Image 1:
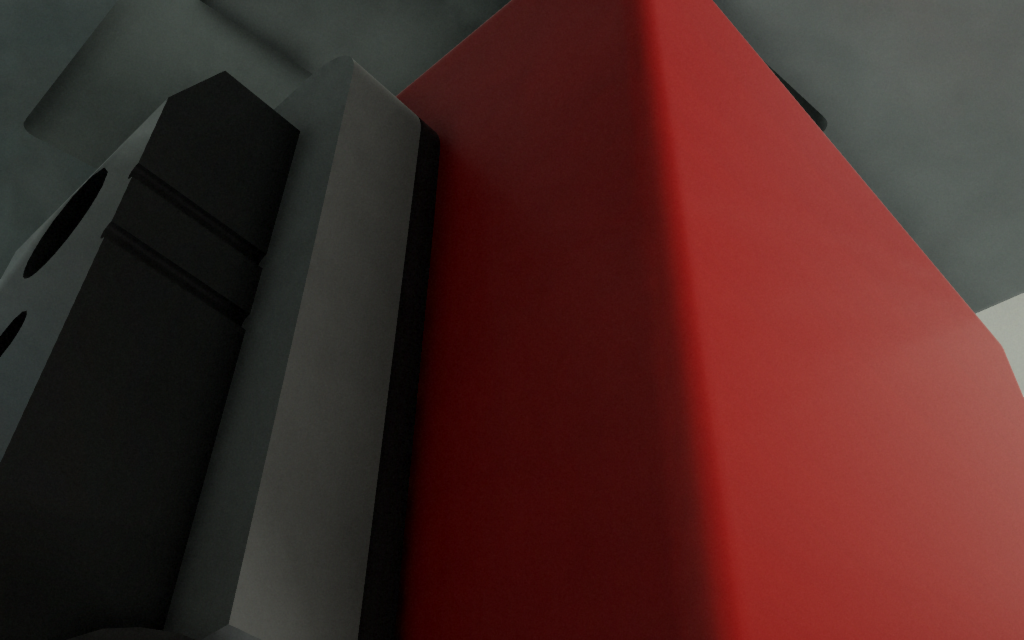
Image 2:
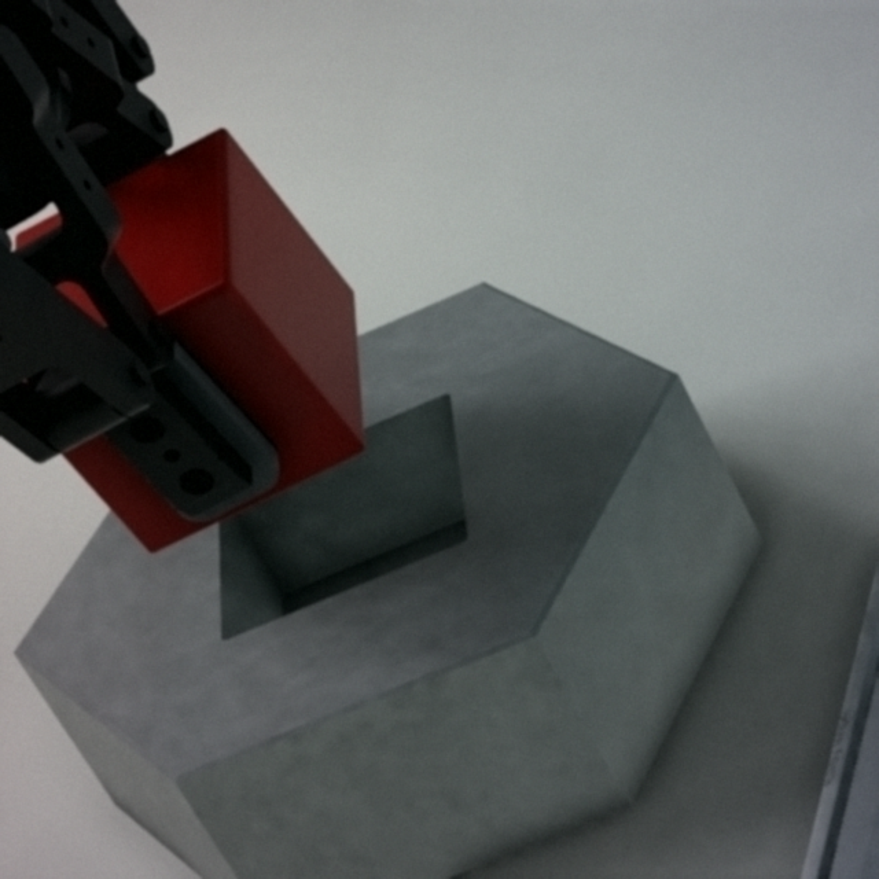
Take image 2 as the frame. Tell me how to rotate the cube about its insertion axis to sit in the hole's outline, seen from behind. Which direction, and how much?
Counterclockwise, 4 degrees
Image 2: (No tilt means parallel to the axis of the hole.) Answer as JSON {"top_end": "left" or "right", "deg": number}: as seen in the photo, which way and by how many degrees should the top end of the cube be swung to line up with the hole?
{"top_end": "right", "deg": 8}
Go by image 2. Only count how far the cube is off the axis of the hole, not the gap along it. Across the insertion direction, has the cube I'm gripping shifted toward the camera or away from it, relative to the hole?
It has shifted away from the camera.
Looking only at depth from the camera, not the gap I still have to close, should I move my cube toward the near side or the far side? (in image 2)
Toward the near side.
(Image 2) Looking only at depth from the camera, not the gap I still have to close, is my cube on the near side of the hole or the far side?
It's on the far side.
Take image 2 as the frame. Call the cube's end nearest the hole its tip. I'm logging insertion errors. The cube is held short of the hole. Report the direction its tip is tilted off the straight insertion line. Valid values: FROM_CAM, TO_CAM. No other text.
FROM_CAM
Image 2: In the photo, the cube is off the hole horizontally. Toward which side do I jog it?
The right side
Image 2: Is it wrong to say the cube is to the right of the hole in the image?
Yes
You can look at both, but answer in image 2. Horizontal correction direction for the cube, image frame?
right
